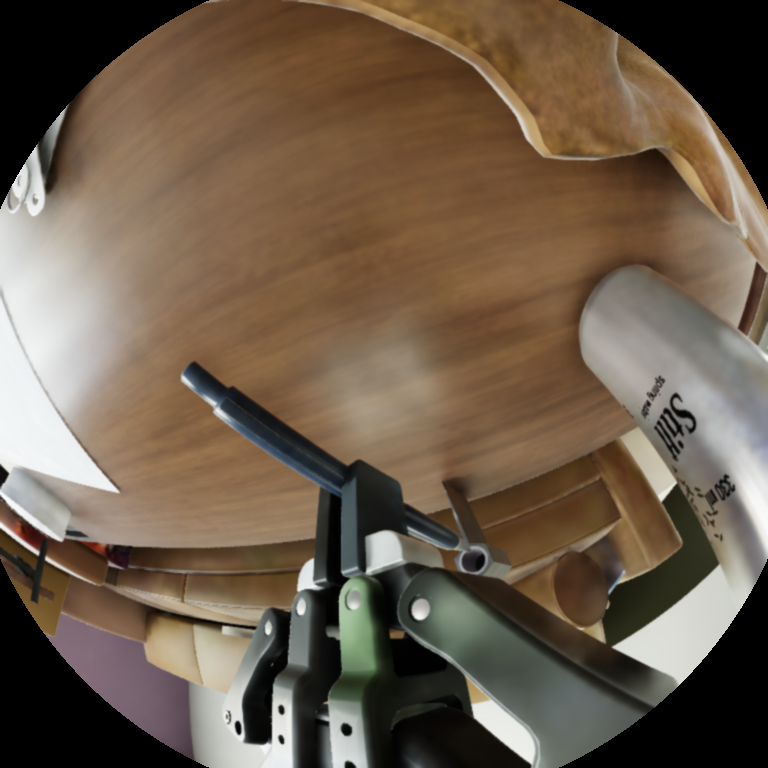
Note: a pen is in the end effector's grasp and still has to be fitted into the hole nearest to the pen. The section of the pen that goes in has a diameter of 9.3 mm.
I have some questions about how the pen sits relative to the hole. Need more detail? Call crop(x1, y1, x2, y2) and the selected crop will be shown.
crop(420, 510, 520, 610)
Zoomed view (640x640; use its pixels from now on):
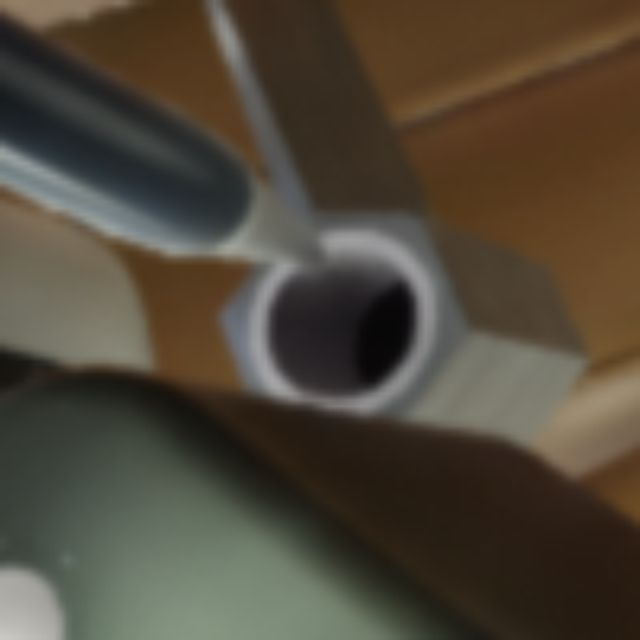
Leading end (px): (321, 255)
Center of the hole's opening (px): (340, 323)
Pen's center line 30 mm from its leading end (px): (96, 149)
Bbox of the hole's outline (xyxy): [265, 247, 417, 400]
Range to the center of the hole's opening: 15.8 cm
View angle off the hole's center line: 22°
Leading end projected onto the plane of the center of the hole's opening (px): (347, 263)
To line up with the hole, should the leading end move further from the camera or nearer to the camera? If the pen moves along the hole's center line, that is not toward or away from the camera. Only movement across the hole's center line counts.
Nearer
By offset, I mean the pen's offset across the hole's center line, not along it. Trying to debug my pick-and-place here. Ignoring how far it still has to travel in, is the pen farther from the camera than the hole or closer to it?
Farther
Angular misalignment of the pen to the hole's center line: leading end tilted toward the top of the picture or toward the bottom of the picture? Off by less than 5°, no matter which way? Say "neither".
neither
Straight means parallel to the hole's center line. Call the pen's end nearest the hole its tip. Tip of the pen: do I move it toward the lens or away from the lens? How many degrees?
Away from the lens, 11°
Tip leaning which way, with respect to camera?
Toward the camera.
